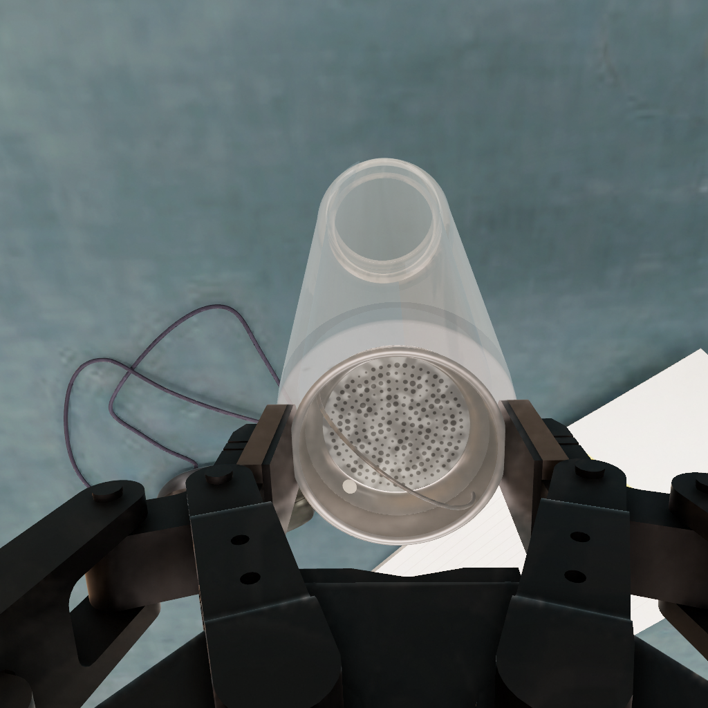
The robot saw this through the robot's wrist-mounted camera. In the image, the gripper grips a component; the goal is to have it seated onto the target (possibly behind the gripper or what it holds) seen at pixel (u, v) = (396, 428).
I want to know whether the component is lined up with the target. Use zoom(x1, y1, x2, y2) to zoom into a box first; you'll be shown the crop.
zoom(150, 160, 580, 590)
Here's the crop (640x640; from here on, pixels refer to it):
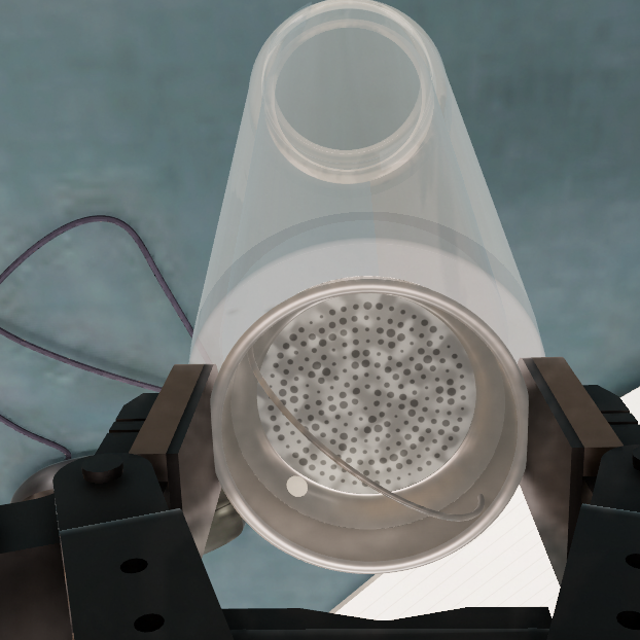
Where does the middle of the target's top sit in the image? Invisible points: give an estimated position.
(366,399)
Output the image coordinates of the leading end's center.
(366,396)
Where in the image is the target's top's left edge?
(186,409)
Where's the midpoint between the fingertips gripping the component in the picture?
(368,424)
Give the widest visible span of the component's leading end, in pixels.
243
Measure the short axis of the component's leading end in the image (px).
222
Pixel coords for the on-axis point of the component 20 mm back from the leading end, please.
(369,449)
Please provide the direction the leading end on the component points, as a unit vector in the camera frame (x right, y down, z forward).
[0.04, -0.30, 0.95]
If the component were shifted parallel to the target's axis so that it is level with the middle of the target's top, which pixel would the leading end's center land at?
(364,374)
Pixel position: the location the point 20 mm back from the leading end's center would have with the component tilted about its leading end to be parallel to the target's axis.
(370,473)
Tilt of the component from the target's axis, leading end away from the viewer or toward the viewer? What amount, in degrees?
13 degrees away
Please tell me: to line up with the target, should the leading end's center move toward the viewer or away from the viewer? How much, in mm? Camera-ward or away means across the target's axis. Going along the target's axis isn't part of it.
5.8 mm away
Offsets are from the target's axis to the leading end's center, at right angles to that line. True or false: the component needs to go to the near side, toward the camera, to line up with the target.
False
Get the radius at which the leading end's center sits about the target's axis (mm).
5.8
